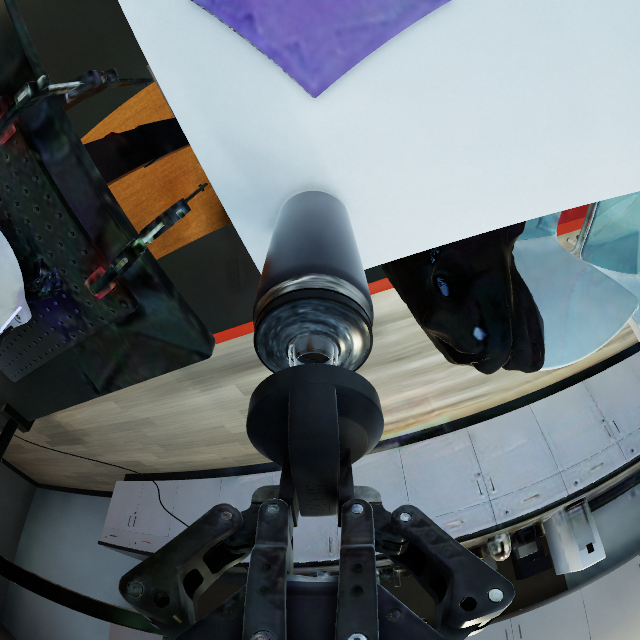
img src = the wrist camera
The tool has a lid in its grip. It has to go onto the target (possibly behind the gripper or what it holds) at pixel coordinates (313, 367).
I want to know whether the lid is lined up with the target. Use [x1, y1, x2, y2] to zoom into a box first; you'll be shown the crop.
[200, 300, 440, 540]
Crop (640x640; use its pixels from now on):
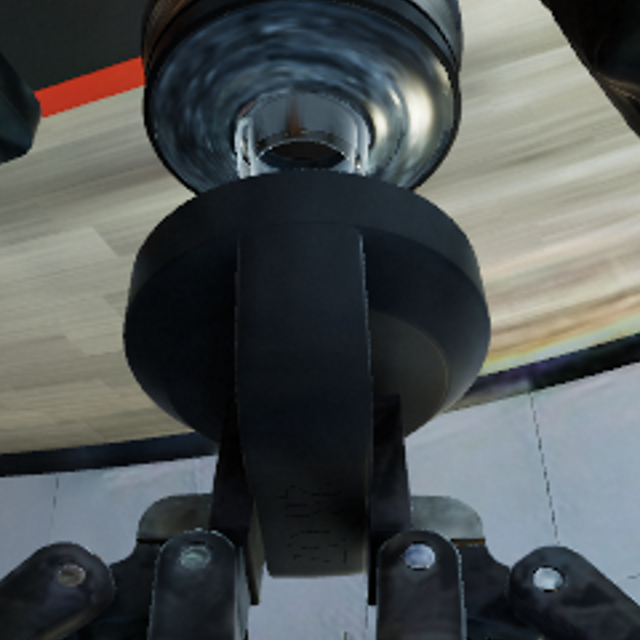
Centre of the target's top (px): (302, 179)
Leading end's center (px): (306, 301)
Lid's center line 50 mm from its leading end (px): (312, 507)
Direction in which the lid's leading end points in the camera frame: [-0.03, -0.53, 0.85]

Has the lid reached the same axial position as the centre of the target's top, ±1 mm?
No
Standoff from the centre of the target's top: 24.0 mm
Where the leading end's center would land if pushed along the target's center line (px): (305, 217)

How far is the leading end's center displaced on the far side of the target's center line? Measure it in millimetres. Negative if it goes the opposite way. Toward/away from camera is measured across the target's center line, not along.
13.3

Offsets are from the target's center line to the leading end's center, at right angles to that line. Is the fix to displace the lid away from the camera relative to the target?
No

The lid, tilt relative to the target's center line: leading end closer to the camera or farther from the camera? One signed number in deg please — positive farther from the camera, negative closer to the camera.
7

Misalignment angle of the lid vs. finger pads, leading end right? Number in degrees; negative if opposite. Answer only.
-2
